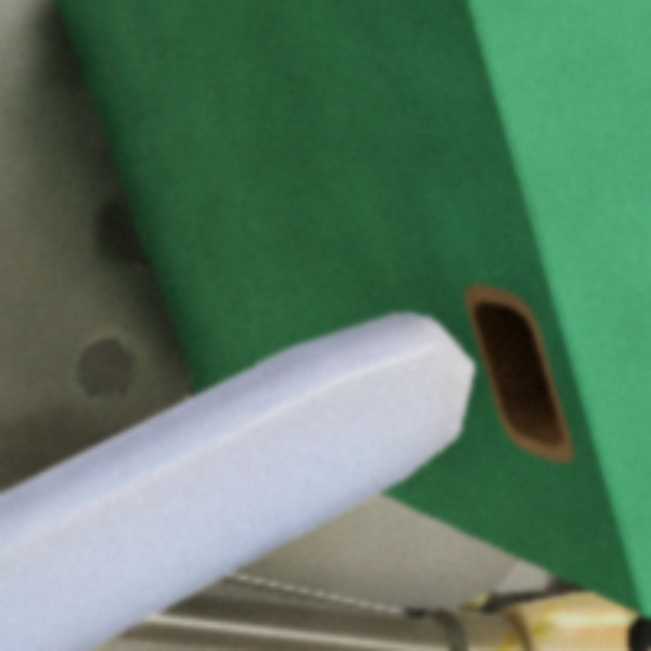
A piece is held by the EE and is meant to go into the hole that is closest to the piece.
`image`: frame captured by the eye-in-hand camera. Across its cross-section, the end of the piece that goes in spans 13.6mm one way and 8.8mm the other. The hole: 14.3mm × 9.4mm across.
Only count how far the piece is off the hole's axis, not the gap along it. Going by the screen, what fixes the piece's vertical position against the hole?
Bring it lower

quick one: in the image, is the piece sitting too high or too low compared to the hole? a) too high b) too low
a

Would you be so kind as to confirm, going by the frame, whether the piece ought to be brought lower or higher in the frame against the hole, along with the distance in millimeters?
Lower, 4.4 mm

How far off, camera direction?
8.4 mm too close to the camera.

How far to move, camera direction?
8.4 mm away from the camera.
